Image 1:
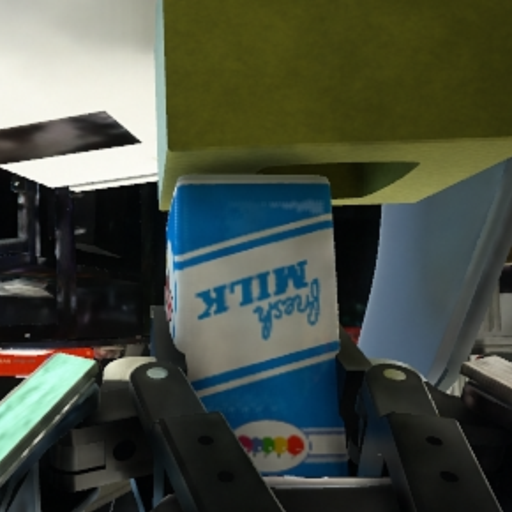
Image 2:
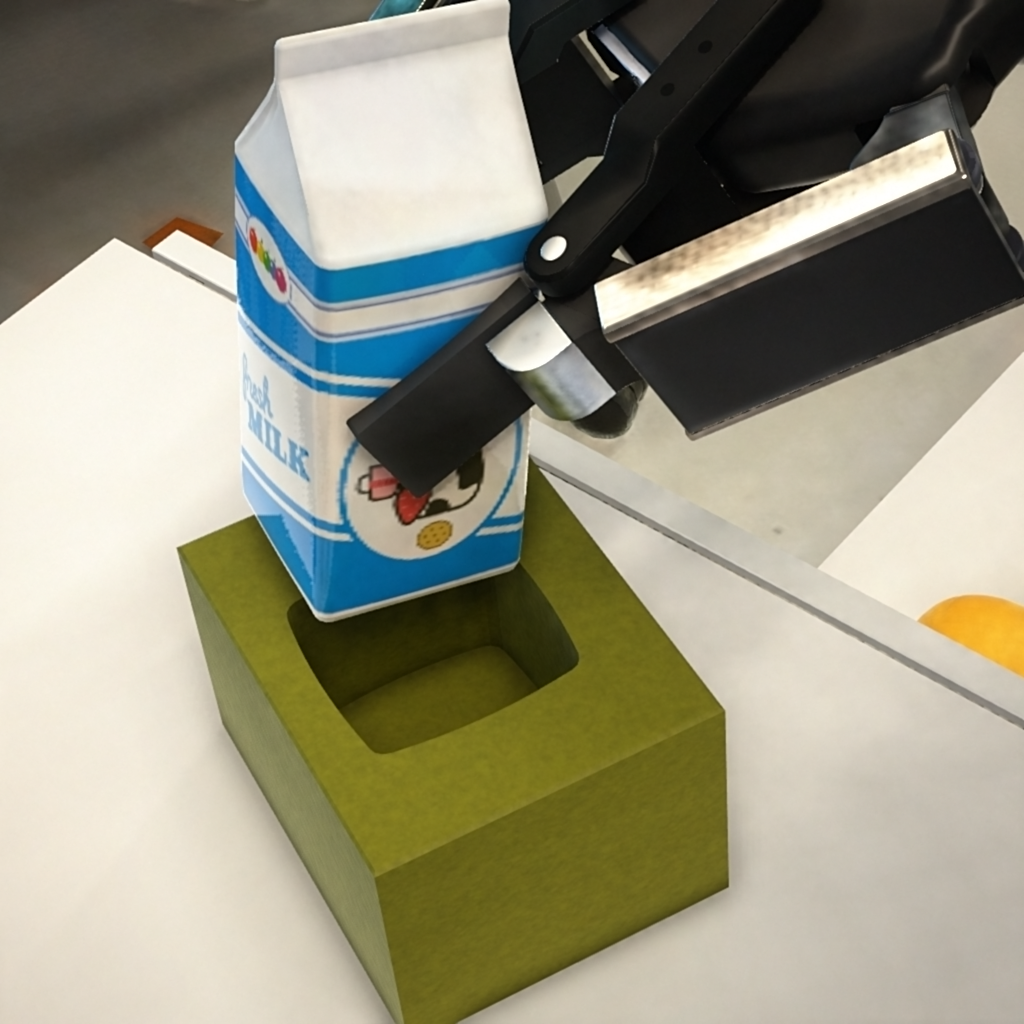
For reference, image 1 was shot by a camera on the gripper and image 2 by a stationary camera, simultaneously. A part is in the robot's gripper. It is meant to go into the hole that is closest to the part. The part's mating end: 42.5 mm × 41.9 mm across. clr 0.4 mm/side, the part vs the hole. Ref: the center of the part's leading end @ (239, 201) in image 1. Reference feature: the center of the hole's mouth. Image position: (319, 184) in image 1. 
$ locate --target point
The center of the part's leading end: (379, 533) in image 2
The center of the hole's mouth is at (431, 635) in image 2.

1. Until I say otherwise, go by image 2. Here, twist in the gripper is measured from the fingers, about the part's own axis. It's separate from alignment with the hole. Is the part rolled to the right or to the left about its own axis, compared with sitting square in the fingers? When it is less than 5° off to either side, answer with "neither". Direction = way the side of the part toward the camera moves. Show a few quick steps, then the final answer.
Across its leading end, its midline runs from (278, 561) to (477, 506)
Square in the fingers, that would run from (279, 562) to (477, 506)
So it's rolled about 0°
Final answer: neither

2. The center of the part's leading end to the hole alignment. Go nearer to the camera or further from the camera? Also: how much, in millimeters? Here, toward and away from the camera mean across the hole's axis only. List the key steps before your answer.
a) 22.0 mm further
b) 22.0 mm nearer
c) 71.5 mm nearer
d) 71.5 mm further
Image 2: leading end at (379, 533), hole at (431, 635)
Image 1: leading end at (239, 201), hole at (319, 184)
Let g be the gap along the axis, d the offset away from image 2's camera, and s the offset to the right in image 2
s ≈ -6.1 mm
In image 2 it looks 19.6 mm out along the axis: 0.65 g + 0.76 d + 0.01 s = 19.6
In image 1 it looks 2.7 mm out along the axis: 0.98 g - 0.13 d - 0.18 s = 2.7
Solving: g = 4.6 mm, d = 22.0 mm
Final answer: b

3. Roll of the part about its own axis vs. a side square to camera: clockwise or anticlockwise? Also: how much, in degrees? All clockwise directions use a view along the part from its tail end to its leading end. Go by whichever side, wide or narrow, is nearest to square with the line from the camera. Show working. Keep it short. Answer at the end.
Across its leading end, its midline runs from (278, 561) to (477, 506)
Square to the camera, that would run from (271, 530) to (487, 536)
So it's rolled about 25° anticlockwise
Final answer: Anticlockwise, 25°

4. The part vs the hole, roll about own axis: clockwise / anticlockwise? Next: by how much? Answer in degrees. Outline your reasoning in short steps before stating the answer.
Across its leading end, its midline runs from (278, 561) to (477, 506)
Matched to the hole, that would run from (280, 563) to (475, 504)
So it's rolled about 2° clockwise
Final answer: Clockwise, 2°

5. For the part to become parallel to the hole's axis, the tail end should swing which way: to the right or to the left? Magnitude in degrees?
Left, 8°

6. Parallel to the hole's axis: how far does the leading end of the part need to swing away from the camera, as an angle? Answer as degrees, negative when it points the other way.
+4

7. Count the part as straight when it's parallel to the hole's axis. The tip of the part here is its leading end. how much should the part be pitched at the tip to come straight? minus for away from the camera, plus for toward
-4°

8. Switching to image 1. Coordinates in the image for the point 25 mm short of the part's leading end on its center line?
(242, 289)

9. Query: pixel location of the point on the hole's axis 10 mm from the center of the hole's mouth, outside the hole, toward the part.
(320, 219)

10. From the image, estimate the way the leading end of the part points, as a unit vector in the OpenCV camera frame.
[0.00, -0.98, 0.18]

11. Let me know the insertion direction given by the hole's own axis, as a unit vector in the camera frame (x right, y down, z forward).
[-0.03, -1.00, 0.02]

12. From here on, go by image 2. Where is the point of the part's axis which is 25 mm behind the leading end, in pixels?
(382, 427)

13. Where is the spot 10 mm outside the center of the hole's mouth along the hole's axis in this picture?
(425, 598)

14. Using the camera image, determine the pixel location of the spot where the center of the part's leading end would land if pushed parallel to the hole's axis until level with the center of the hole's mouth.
(382, 550)

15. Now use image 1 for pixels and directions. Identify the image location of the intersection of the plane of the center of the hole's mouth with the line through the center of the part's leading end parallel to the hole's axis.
(239, 185)

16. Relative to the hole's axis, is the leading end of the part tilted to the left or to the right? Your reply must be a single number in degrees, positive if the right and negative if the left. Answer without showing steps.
-1
